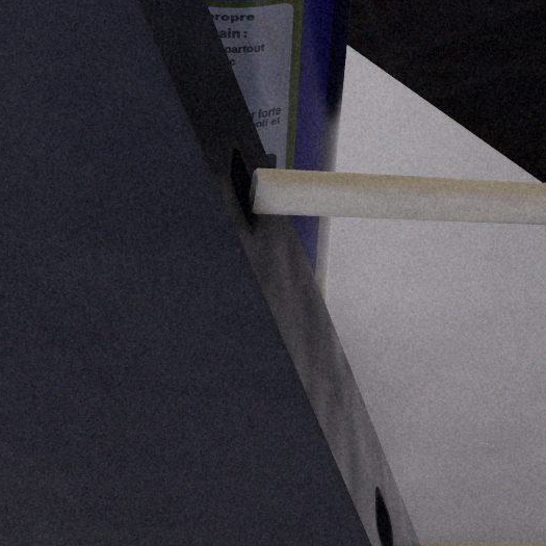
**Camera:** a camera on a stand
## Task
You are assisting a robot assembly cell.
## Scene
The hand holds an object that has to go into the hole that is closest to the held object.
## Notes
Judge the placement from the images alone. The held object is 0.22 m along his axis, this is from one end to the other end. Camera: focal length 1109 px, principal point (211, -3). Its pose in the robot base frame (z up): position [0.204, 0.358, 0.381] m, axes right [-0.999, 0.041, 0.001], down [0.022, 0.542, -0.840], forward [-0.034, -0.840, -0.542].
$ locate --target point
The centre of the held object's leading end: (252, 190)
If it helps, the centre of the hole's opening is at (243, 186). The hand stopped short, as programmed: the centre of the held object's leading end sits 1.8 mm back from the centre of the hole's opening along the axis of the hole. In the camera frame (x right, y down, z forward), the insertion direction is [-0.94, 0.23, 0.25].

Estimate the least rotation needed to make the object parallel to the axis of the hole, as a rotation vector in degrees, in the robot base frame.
[0, 27, -10]

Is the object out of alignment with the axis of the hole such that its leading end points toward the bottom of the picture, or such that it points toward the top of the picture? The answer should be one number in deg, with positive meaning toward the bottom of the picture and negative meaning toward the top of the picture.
-13.4

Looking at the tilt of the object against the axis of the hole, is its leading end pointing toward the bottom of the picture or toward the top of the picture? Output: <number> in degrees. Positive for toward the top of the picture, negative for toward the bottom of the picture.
+13.4

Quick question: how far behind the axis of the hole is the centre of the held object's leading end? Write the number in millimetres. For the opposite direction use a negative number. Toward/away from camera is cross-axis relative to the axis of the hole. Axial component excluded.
-2.7

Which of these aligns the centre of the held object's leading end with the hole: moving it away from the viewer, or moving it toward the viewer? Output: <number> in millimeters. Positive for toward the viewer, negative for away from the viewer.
-2.7

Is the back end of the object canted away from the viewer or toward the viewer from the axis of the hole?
away

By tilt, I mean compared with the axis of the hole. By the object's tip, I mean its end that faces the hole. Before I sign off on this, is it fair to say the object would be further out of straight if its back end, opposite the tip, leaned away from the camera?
Yes

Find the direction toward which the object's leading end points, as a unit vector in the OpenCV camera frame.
[-0.99, -0.07, -0.14]

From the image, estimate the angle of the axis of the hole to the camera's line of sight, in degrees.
75.1

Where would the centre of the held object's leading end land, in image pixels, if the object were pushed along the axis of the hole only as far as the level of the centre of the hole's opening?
(239, 193)

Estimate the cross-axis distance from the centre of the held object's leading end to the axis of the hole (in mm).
2.8
